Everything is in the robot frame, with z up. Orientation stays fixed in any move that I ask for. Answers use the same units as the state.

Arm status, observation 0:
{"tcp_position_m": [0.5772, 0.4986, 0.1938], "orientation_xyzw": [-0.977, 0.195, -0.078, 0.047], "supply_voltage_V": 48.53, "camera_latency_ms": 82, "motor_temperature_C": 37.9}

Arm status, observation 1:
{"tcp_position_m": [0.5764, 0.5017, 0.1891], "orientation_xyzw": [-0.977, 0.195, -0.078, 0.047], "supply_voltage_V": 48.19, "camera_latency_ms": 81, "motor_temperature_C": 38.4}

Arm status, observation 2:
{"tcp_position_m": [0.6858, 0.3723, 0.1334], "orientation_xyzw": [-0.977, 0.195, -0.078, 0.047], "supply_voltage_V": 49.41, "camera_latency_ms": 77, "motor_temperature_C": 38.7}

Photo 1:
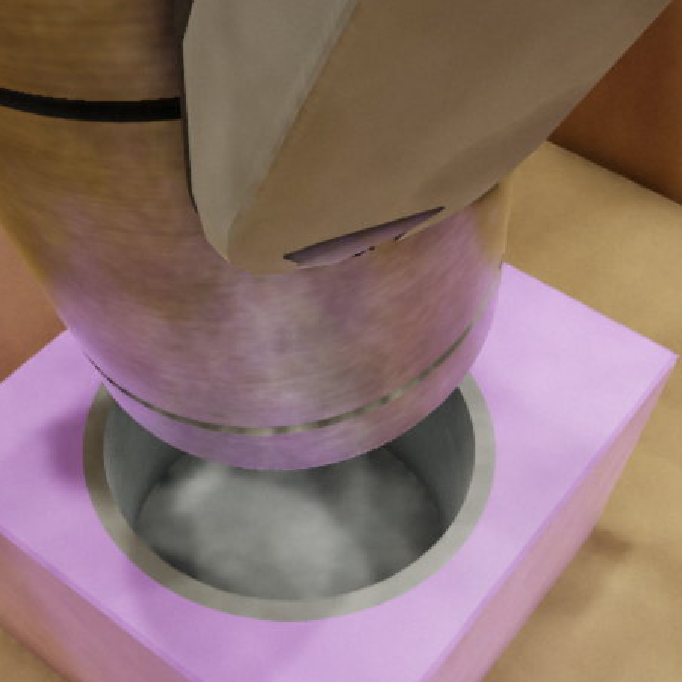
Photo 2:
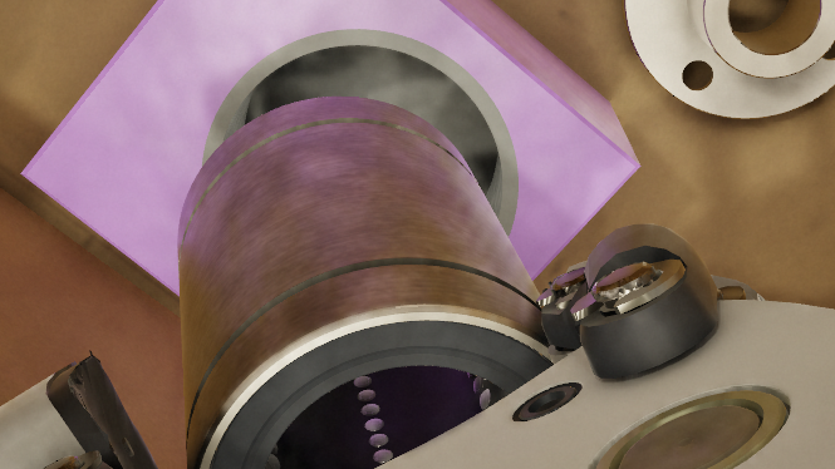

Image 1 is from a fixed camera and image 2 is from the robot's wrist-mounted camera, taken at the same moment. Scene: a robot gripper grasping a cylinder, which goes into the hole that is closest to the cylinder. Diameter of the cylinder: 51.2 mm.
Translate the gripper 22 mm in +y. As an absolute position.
[0.6858, 0.3943, 0.1334]
